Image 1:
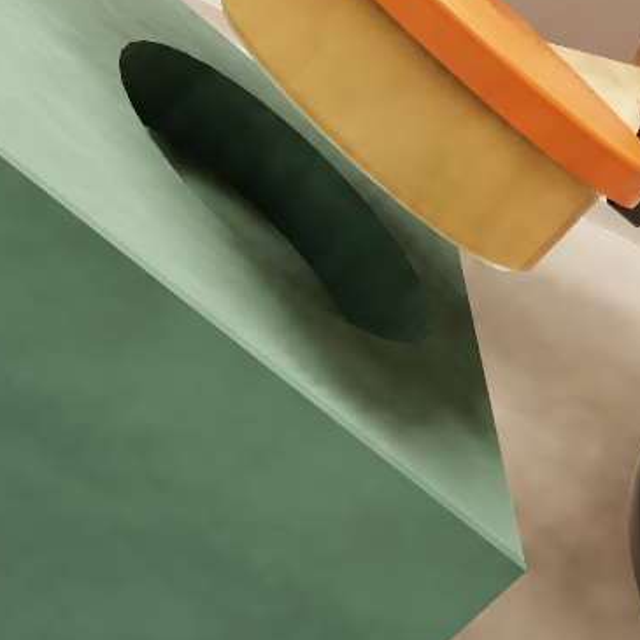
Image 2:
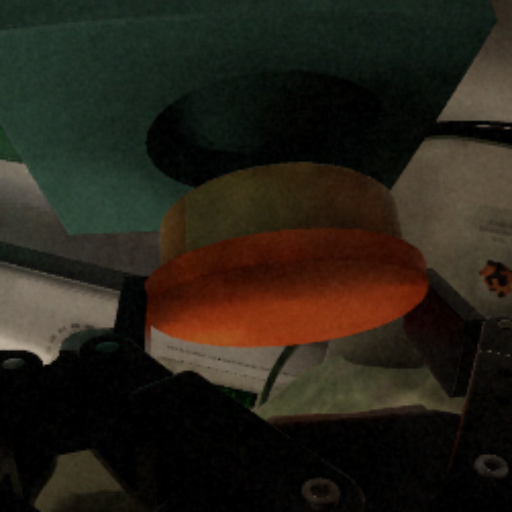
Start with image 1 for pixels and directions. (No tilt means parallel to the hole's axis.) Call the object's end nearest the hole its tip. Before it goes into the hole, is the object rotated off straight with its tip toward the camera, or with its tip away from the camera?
It's rotated with its tip toward the camera.
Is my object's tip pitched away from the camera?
No.
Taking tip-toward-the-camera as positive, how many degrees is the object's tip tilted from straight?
4 degrees
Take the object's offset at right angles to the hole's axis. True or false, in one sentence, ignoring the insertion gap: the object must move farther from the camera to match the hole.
True, it must move farther from the camera.
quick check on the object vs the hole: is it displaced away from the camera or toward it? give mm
toward the camera, 9.0 mm
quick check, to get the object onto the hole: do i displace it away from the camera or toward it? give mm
away from the camera, 9.0 mm
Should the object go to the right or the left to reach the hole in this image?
The left
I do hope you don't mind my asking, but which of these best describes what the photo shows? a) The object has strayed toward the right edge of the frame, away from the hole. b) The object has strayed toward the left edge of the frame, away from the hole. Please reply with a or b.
a
